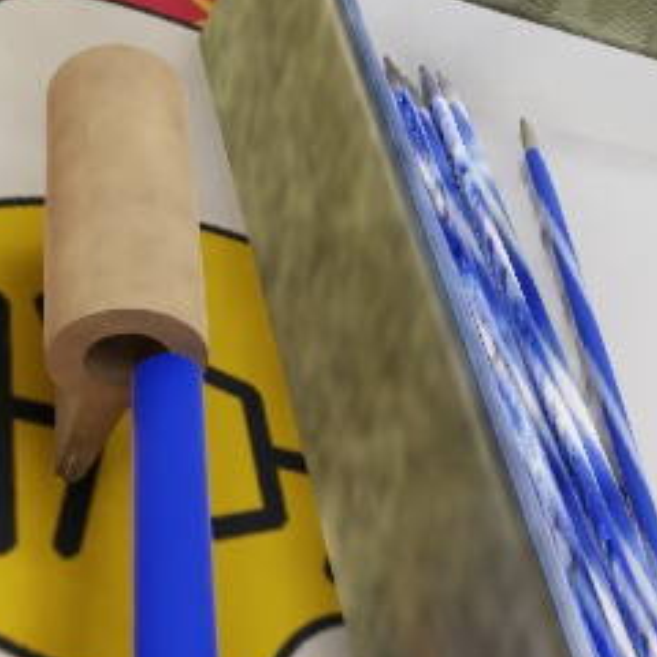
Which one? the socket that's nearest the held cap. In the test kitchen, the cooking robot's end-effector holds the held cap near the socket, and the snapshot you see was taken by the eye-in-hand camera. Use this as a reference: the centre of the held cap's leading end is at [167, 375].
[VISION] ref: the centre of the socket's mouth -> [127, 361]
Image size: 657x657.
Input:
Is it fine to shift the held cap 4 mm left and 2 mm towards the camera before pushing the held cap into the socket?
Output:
No. Tilt the held cap's back end 5° away from the camera, pivoting on its leading end. Then make that move, and guide it straight in.
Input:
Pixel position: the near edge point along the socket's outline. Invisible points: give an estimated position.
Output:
[125, 333]
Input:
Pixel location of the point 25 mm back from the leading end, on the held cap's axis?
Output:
[174, 610]
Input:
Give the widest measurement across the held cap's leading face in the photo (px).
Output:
71 px
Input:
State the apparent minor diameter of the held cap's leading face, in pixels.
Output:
47 px
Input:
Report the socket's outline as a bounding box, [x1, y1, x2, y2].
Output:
[83, 333, 171, 387]
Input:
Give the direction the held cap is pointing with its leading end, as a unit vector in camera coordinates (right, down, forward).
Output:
[-0.08, -0.78, 0.62]
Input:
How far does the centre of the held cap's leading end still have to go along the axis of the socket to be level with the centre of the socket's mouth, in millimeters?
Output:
0 mm
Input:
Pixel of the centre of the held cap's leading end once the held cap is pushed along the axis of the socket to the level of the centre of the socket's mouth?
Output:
[166, 371]
